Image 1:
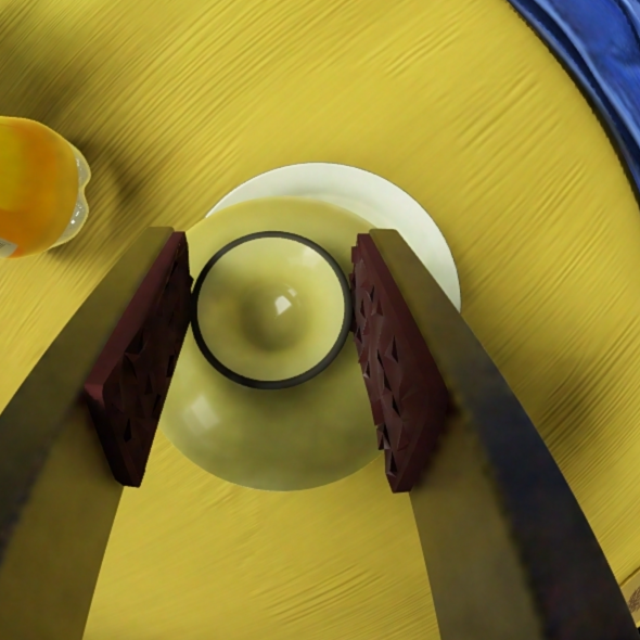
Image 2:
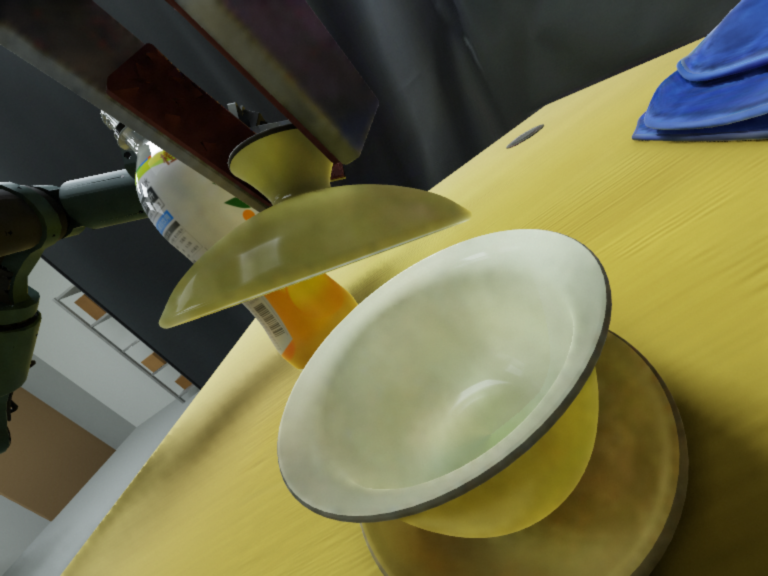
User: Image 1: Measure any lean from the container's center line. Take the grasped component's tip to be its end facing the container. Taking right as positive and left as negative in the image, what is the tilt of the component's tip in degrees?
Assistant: -3°
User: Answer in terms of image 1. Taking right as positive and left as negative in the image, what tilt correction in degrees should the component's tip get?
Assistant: 3°
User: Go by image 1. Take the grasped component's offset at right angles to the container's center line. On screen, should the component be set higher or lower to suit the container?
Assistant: higher
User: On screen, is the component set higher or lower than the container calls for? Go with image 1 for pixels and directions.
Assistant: lower
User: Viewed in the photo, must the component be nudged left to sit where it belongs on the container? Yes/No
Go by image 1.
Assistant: No
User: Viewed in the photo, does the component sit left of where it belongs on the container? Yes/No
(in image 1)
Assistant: Yes
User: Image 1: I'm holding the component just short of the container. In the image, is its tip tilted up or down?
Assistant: Down
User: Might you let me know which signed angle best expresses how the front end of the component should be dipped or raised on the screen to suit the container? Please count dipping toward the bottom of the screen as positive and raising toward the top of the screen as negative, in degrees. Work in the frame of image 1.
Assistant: -21°
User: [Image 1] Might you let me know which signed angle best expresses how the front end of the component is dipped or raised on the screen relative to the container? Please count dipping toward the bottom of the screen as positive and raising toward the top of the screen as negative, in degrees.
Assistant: +21°
